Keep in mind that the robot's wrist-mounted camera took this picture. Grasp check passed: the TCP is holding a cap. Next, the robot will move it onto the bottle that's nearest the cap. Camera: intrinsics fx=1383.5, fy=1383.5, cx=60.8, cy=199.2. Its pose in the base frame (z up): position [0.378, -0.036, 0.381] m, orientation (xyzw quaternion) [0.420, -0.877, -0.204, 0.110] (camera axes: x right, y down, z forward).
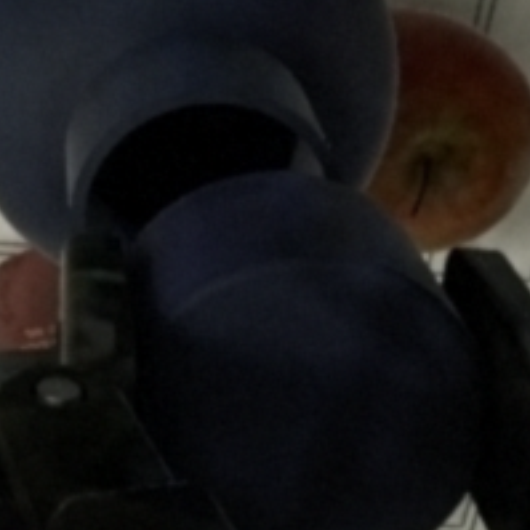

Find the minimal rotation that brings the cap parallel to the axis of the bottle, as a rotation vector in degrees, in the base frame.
[-3, -5, 0]

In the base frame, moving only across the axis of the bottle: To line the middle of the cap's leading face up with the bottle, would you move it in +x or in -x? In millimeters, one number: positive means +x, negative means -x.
12

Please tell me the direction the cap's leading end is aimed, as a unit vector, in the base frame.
[-0.09, 0.05, -1.00]

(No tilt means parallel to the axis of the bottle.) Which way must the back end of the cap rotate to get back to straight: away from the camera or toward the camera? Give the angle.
Away from the camera, 6°

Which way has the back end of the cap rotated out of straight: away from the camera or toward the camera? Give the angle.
Toward the camera, 6°

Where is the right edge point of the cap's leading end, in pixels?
(429, 280)

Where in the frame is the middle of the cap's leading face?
(266, 323)

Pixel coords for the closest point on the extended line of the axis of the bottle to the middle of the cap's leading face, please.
(217, 256)

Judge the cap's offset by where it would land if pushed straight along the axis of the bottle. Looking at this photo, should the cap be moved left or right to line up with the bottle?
It should be moved left.

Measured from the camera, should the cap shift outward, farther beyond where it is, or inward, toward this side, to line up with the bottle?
Inward

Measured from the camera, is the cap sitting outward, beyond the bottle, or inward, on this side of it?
Outward

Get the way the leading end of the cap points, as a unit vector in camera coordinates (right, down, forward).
[0.00, -0.36, 0.93]

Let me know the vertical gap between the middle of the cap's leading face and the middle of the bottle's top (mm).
11 mm

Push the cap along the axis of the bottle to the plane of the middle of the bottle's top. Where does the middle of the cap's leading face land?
(254, 280)

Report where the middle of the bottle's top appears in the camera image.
(207, 216)

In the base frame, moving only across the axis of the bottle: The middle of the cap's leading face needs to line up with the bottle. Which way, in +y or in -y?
-y

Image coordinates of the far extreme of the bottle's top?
(238, 329)
